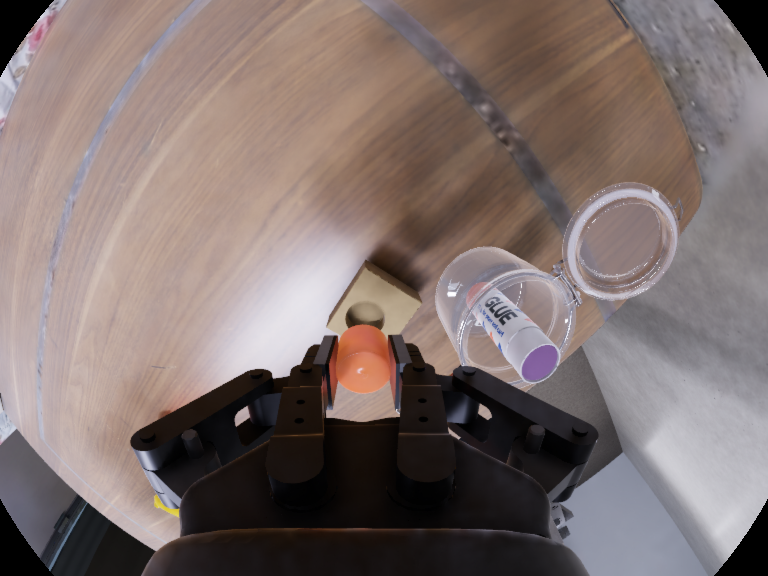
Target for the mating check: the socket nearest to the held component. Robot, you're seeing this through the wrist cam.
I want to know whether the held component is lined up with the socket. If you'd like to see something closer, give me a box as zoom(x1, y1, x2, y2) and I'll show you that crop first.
zoom(280, 250, 440, 410)
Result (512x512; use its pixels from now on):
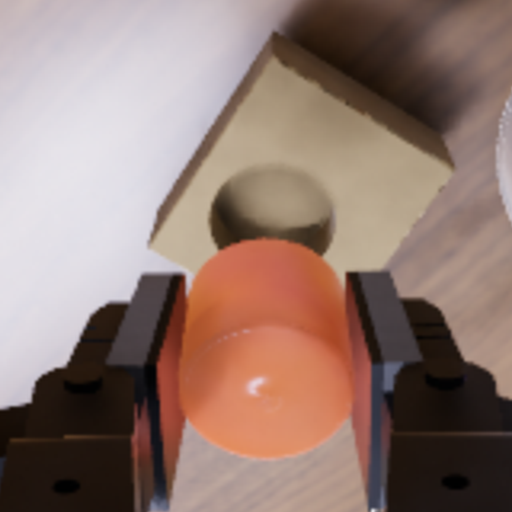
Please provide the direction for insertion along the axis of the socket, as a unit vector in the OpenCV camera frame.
[-0.05, -0.33, 0.94]
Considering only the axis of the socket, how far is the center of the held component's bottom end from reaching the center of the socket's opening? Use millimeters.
51.5 mm
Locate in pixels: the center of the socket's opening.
(272, 222)
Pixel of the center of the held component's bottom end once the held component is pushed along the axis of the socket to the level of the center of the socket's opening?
(270, 189)
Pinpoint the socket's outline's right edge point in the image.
(335, 224)
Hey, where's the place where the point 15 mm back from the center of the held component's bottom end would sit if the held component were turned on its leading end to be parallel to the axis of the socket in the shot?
(265, 356)
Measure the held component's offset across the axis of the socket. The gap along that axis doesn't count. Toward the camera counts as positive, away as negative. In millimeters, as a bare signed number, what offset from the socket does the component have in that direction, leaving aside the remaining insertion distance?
8.0
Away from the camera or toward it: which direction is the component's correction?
Away from the camera.
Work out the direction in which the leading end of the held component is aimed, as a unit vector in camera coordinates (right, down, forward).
[-0.06, -0.35, 0.93]
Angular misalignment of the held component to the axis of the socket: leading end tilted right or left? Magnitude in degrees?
1° left
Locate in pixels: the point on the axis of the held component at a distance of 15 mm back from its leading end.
(266, 358)
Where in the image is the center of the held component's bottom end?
(266, 308)
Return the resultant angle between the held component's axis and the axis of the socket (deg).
2
